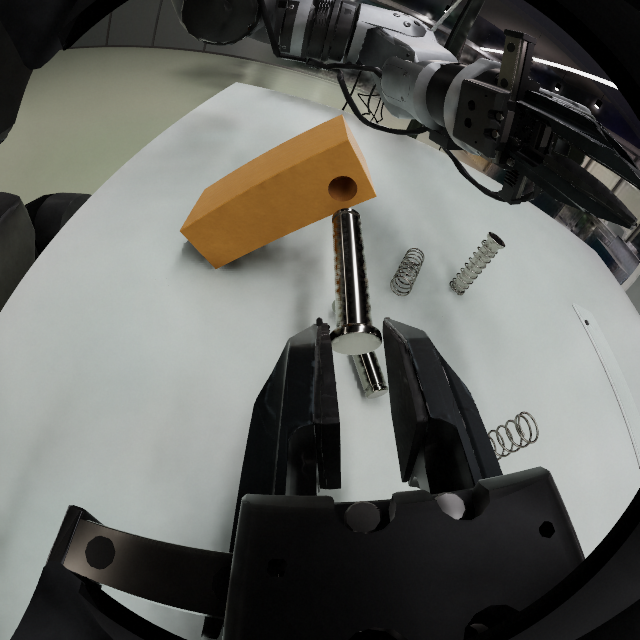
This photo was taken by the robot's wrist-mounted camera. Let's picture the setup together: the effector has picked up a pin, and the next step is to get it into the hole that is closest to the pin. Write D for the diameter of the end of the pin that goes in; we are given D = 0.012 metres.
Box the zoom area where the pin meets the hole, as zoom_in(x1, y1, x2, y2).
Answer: zoom_in(240, 130, 410, 300)
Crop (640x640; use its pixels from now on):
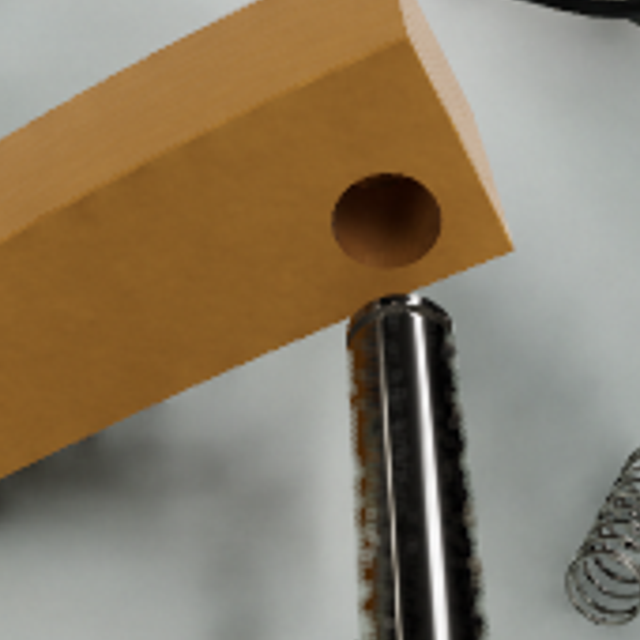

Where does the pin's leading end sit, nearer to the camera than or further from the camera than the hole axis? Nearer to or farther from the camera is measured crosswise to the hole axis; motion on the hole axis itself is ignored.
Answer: Further

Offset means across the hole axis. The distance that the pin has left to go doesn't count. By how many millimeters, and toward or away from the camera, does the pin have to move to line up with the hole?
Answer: 2.3 mm toward the camera.

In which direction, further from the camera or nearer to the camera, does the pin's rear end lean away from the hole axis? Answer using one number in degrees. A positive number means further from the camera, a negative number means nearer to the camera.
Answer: 10
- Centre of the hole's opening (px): (386, 222)
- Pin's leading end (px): (399, 331)
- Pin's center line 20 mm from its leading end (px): (411, 463)
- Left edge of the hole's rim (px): (332, 228)
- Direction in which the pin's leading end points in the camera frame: [-0.01, -0.87, 0.49]
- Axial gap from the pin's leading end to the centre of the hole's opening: 22.9 mm
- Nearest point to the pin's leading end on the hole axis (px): (397, 313)
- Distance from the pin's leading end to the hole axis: 2.3 mm
